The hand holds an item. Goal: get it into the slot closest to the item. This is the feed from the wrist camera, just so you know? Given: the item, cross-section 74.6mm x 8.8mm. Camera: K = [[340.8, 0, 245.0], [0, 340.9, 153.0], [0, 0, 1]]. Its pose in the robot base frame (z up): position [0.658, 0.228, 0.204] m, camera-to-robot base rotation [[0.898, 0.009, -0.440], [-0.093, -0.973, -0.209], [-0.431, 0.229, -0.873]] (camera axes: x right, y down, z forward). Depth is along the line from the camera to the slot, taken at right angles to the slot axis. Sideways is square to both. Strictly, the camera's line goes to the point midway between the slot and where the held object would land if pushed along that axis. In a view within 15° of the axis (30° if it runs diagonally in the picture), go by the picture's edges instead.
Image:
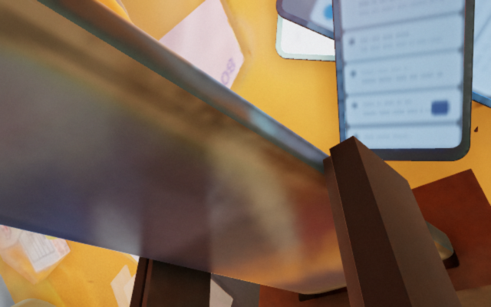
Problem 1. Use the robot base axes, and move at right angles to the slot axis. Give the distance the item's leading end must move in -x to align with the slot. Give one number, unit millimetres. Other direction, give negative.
+5.4
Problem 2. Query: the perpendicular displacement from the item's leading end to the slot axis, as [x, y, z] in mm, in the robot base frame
[-5.4, -1.1, -2.0]
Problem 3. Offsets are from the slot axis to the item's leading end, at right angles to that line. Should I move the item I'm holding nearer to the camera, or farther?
I should move it farther.
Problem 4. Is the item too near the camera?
Yes
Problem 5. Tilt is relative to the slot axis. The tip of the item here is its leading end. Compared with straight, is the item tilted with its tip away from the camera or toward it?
It's tilted with its tip away from the camera.
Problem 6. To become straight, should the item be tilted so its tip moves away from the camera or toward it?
It should be tilted so its tip moves toward the camera.
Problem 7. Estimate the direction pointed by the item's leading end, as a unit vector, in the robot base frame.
[0.38, -0.56, -0.73]
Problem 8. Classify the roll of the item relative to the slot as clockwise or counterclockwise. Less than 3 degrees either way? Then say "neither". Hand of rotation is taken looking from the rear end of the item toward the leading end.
neither
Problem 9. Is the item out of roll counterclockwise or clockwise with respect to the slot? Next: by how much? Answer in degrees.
0.4 degrees clockwise
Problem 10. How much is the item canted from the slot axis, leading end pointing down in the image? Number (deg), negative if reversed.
-12.7
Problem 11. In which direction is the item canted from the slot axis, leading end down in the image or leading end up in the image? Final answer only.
up
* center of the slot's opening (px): [367, 272]
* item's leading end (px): [374, 269]
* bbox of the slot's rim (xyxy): [298, 237, 460, 302]
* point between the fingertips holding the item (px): [252, 226]
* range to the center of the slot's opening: 18.7 cm
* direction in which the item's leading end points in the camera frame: [0.71, 0.38, 0.59]
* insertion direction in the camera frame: [0.63, 0.61, 0.48]
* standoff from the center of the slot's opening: 5.2 mm
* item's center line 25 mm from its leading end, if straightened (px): [348, 244]
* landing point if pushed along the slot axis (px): [379, 274]
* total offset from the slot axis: 5.8 mm
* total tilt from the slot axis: 15.3 degrees
